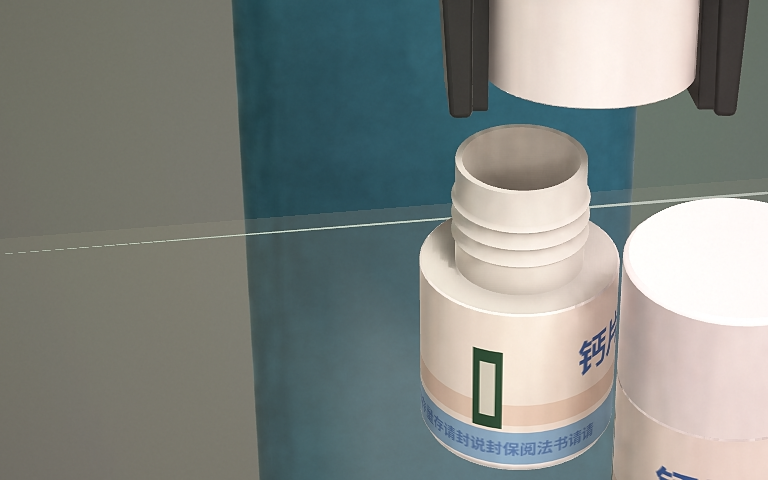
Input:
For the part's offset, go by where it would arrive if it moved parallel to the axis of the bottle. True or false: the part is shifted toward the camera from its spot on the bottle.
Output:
True
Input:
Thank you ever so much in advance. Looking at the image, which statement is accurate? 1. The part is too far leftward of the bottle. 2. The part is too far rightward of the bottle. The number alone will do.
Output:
2
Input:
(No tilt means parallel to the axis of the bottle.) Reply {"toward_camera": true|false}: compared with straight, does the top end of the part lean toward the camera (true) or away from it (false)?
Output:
{"toward_camera": false}
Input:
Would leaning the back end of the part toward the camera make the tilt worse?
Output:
No
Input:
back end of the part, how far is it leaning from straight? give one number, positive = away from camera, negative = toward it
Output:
+9.3°
